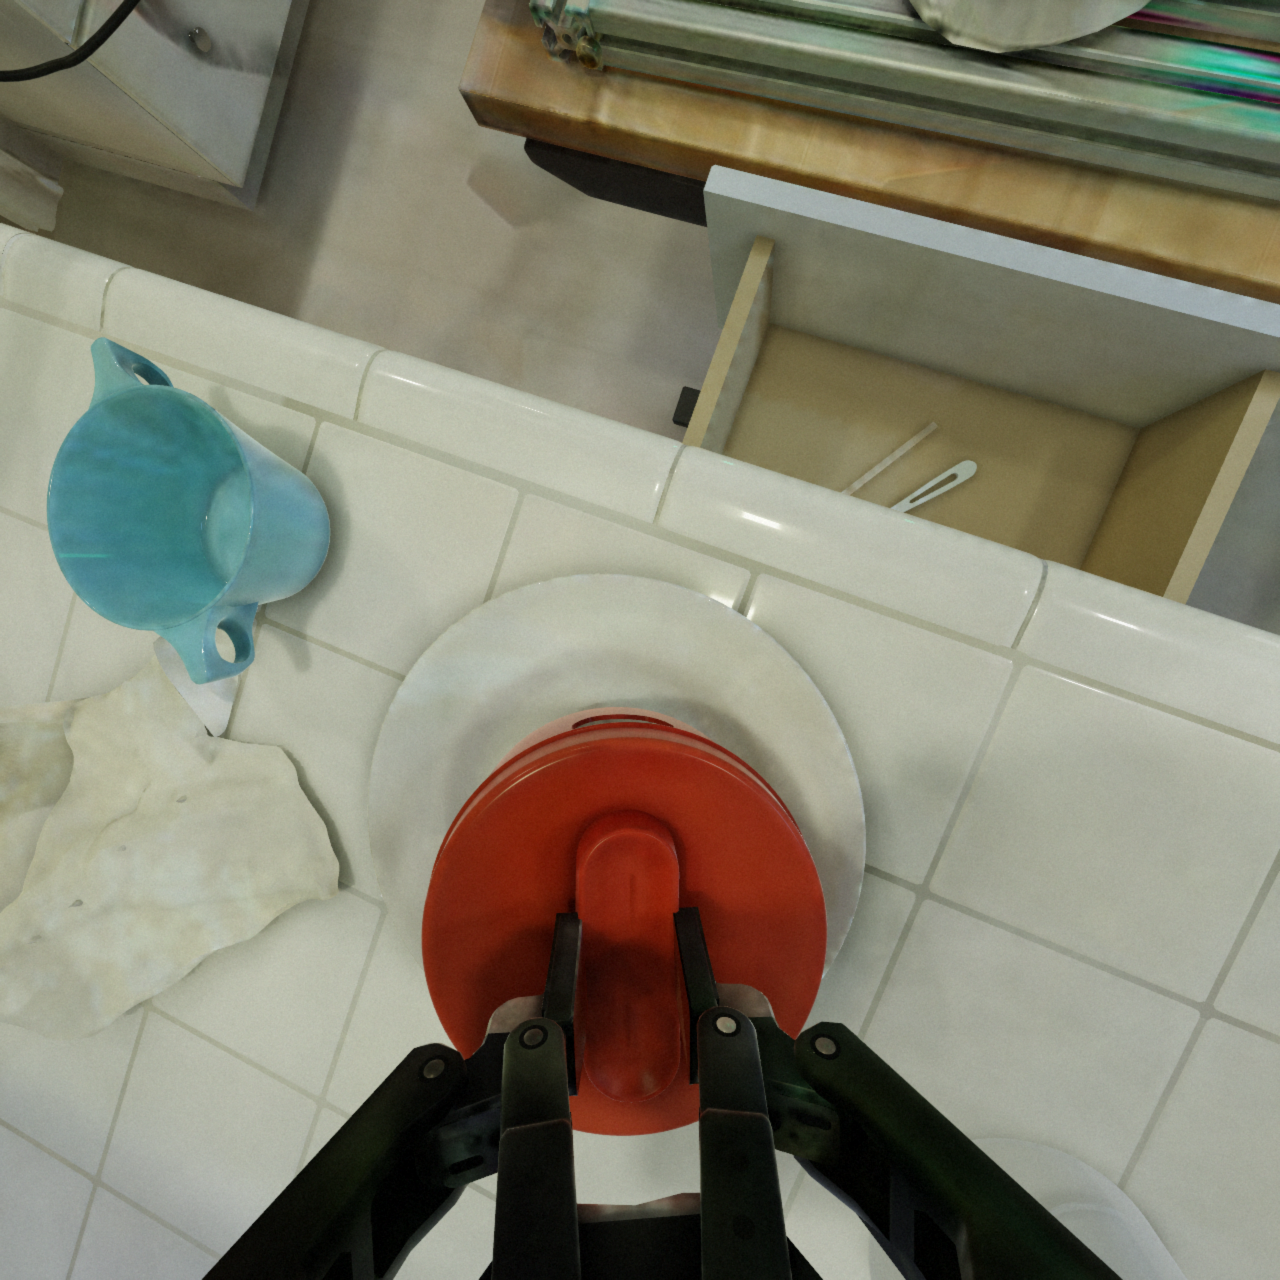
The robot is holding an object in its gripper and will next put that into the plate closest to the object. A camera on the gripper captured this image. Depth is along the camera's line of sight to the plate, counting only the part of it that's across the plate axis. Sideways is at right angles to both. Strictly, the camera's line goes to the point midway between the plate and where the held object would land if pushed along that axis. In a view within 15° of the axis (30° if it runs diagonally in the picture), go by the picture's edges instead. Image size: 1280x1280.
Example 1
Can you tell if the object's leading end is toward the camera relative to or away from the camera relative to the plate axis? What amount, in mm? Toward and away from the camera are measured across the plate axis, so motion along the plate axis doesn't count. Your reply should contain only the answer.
0.9 mm away
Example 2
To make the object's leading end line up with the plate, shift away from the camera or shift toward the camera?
Toward
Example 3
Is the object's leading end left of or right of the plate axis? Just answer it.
Right
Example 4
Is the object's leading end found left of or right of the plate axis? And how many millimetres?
11.9 mm right
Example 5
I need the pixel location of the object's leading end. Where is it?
[618, 858]
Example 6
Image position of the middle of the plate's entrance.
[603, 827]
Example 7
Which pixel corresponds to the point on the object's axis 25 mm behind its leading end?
[621, 887]
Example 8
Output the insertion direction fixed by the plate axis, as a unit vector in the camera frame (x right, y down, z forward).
[0.18, -0.04, 0.98]
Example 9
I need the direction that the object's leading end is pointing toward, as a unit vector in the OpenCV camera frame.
[-0.07, -0.04, 1.00]
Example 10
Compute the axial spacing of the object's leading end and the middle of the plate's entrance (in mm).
14.5
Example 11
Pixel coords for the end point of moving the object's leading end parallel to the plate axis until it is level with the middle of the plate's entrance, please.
[626, 845]
